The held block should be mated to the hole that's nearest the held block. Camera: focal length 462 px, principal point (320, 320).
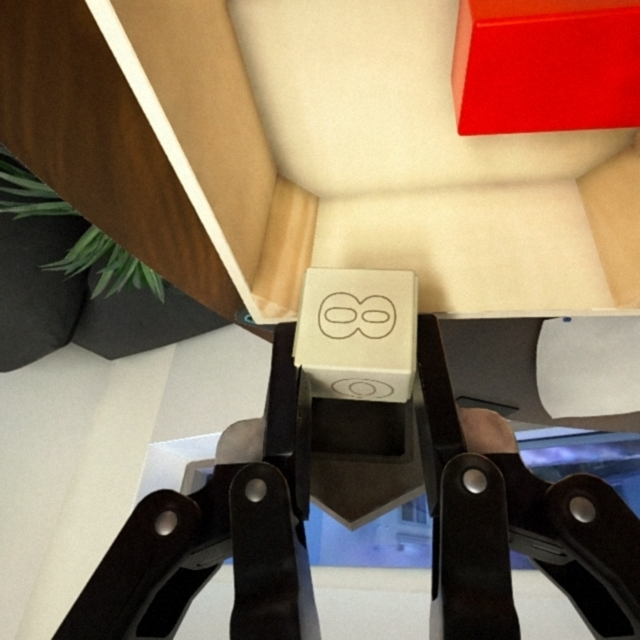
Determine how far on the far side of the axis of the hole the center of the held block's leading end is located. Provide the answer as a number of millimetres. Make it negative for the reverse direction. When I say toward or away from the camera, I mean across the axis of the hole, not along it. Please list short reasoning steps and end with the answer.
Leading end at (361, 355), hole at (355, 407)
Gap along the axis ≈ 23.1 mm
Pushed straight in, it lands at (362, 387)
Its miss has a component of 20.6 px away from the camera
Scale that way ≈ 2.68 px/mm
Offset = 20.6 / 2.68 = 7.7 mm
Final answer: +7.7

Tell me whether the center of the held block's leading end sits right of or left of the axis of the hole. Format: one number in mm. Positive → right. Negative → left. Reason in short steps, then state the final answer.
Leading end at (361, 355), hole at (355, 407)
Gap along the axis ≈ 23.1 mm
Pushed straight in, it lands at (362, 387)
Its miss has a component of 8.1 px right
Scale that way ≈ 2.89 px/mm
Offset = 8.1 / 2.89 = 2.8 mm
Final answer: +2.8

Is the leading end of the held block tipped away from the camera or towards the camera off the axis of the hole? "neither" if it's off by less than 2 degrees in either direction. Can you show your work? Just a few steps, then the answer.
If it were straight, the held block would be seen about 29° from end-on
It's seen about 20° from end-on
Its tail end leans 29 - 20 = 9° towards the camera, so its leading end points away from the camera
Final answer: Away

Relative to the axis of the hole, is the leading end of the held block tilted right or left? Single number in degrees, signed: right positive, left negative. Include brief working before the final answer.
Leading end at (361, 355)
20 mm back along its center line: (359, 330)
If it were straight, that would be at (360, 320)
The difference has a component of 1.1 px left
At about 3.69 px/mm, that's 1.1 / 3.69 = 0.3 mm
Its tail end leans asin(0.3 / 20) = 1° that way, so its leading end points right
Final answer: +1
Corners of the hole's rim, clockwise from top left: (310, 364), (404, 367), (406, 457), (301, 451)
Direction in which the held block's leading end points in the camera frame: [0.10, 0.41, 0.91]
